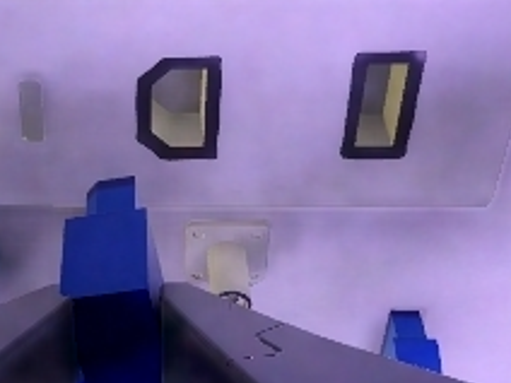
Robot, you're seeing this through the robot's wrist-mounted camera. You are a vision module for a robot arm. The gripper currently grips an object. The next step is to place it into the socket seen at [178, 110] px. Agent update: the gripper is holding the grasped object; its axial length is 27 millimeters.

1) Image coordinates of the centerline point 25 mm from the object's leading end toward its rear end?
(118, 338)
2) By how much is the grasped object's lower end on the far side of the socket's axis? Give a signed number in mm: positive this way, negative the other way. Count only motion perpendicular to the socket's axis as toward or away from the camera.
-3.2
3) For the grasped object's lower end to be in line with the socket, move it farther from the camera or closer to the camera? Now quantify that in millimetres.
Farther, 3.2 mm
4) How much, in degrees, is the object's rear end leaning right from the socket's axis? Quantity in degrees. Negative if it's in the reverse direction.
1
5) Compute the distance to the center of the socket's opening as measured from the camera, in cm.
18.6 cm
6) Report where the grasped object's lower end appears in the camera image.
(119, 218)
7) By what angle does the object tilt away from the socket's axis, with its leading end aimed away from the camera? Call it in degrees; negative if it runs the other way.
2
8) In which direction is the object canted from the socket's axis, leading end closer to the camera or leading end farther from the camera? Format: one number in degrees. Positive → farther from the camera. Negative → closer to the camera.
2
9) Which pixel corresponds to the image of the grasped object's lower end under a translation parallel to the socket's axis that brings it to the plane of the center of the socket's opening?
(122, 97)
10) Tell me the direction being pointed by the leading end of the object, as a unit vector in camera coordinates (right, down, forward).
[0.03, -0.59, 0.80]
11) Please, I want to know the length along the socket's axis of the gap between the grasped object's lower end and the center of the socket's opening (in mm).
33.0 mm
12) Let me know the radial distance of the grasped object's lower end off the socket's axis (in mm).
10.7 mm
